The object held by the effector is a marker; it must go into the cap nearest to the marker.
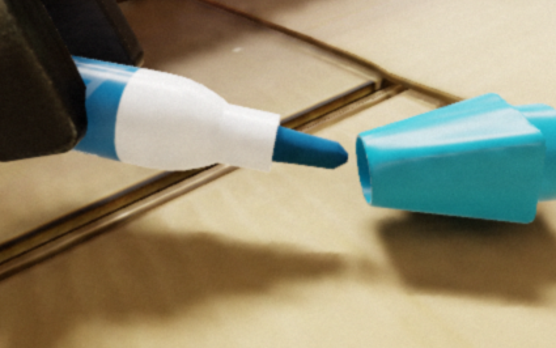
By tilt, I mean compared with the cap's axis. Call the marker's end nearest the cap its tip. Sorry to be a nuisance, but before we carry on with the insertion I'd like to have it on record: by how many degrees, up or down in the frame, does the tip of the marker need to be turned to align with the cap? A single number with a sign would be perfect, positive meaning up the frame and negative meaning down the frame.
+18°

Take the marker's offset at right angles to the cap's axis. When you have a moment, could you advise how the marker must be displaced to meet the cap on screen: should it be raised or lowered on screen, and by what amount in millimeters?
Lowered, 2.1 mm

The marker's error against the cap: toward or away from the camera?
Toward

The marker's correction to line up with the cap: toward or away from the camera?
Away
